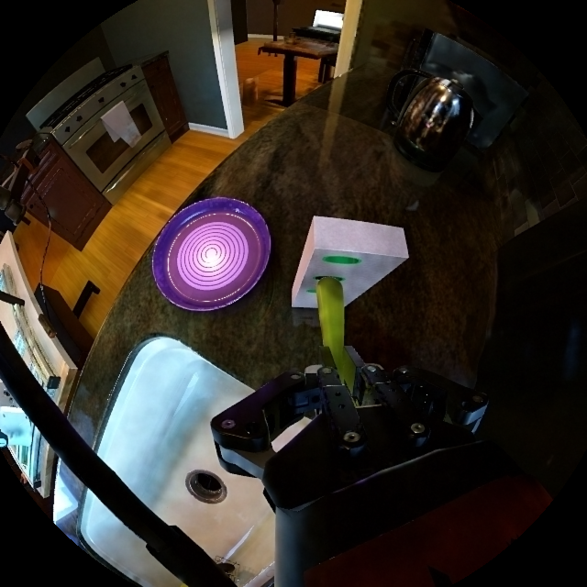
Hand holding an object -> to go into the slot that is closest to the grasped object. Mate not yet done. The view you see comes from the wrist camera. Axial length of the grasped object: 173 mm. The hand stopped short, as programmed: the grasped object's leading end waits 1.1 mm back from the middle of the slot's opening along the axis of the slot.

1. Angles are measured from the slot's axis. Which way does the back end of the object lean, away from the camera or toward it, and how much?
Toward the camera, 6 degrees.
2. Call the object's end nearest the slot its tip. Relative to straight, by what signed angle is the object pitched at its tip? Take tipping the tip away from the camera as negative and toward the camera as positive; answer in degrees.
-6°
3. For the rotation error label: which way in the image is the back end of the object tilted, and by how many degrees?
Right, 3°
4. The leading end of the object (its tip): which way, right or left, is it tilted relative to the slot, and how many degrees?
Left, 3°
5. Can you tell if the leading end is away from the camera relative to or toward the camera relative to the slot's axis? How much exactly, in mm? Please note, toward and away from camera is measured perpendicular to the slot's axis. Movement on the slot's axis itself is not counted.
Hard to tell from this view: probably between 14 mm toward and 3 mm toward. I'd look again from closer, or from another side.
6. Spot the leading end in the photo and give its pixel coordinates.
(328, 277)
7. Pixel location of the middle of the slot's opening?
(329, 278)
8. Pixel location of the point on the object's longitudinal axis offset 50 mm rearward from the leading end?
(332, 335)
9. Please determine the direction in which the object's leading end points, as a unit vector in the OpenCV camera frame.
[-0.01, -0.92, 0.39]
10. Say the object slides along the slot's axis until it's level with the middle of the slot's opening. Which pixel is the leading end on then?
(328, 276)
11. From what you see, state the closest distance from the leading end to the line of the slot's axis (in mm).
7 mm
